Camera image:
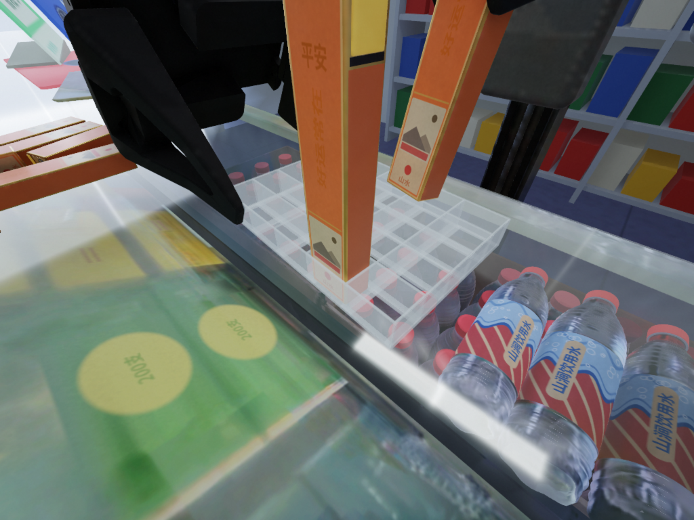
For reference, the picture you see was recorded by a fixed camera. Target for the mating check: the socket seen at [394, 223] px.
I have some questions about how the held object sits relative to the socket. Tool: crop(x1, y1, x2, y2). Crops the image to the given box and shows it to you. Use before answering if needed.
crop(220, 0, 620, 400)
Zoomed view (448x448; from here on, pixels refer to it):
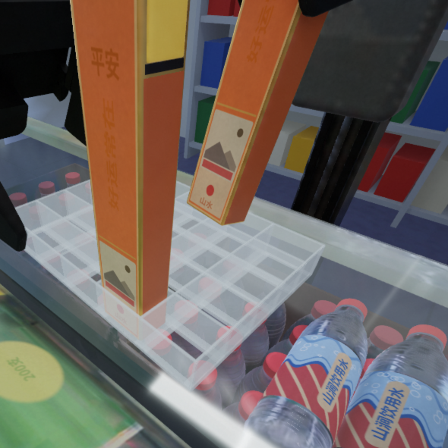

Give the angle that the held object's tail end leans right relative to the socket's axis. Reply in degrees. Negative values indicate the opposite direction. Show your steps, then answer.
Leading end at (214, 212)
50 mm back along its center line: (278, 22)
If it were straight, that would be at (247, 18)
The difference has a component of 34.2 px right
At about 4.4 px/mm, that's 34.2 / 4.4 = 7.8 mm
Its tail end leans asin(7.8 / 50) = 9° that way, so its leading end points left
Answer: 9

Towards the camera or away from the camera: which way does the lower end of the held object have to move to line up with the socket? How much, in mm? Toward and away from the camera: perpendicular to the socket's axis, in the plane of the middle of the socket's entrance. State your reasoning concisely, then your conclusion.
Leading end at (214, 212), socket at (194, 249)
Gap along the axis ≈ 10.1 mm
Pushed straight in, it lands at (210, 238)
Its miss has a component of 13.2 px away from the camera
Scale that way ≈ 1.67 px/mm
Offset = 13.2 / 1.67 = 7.9 mm
Answer: Towards, 7.9 mm

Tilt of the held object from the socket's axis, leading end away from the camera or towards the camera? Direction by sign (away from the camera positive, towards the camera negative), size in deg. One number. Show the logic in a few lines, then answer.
If it were straight, the held object would be seen about 60° from end-on
It's seen about 70° from end-on
Its tail end leans 70 - 60 = 10° away from the camera, so its leading end points towards the camera
Answer: -10

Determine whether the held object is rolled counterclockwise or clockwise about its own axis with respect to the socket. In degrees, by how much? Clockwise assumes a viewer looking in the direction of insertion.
Clockwise, 9 deg

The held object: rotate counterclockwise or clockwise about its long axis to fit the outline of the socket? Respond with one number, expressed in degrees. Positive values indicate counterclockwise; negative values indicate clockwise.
9
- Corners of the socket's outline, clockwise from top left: (161, 246), (186, 231), (228, 253), (204, 271)
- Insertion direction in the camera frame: [0.00, 0.72, 0.69]
